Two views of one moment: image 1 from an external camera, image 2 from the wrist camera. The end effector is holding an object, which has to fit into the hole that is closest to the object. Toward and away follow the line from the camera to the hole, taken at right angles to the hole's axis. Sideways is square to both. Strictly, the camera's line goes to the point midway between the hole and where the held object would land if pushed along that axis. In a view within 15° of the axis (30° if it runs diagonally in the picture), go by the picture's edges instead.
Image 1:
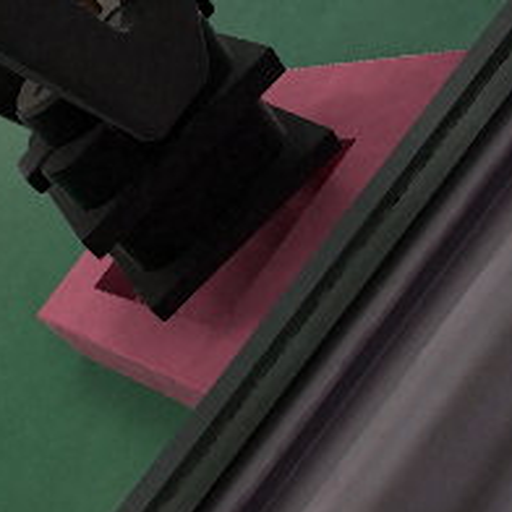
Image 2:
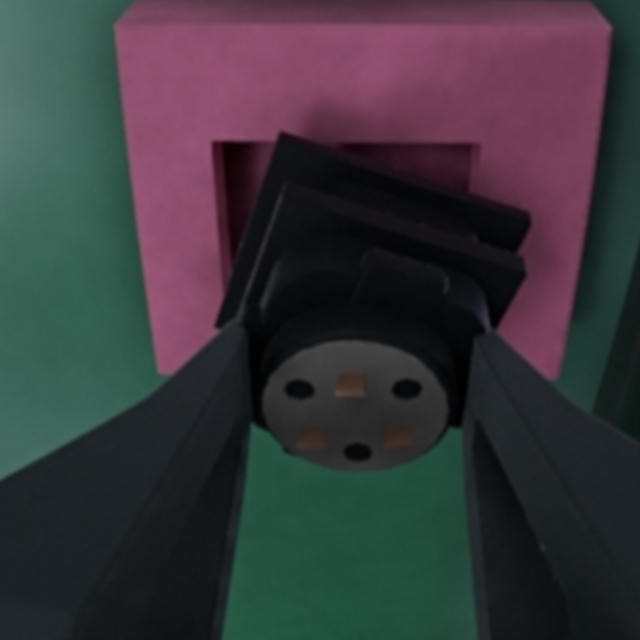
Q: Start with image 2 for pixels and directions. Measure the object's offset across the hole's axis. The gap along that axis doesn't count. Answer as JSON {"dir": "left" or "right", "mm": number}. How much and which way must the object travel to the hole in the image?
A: {"dir": "left", "mm": 3.8}

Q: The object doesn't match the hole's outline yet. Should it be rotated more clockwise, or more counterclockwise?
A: It should be rotated more counterclockwise.

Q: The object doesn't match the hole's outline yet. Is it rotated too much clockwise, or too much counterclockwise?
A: It's rotated too much clockwise.

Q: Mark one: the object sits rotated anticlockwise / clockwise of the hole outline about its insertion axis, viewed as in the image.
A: clockwise

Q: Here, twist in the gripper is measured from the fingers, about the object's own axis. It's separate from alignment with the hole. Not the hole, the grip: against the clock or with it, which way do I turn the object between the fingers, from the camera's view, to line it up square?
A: against

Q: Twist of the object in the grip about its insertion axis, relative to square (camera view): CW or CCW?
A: CW

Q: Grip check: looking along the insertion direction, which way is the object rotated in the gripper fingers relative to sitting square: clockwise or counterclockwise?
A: Clockwise

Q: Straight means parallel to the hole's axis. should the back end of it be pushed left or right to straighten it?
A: right

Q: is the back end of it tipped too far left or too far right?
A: left

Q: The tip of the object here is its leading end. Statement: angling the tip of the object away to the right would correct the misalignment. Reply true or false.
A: false
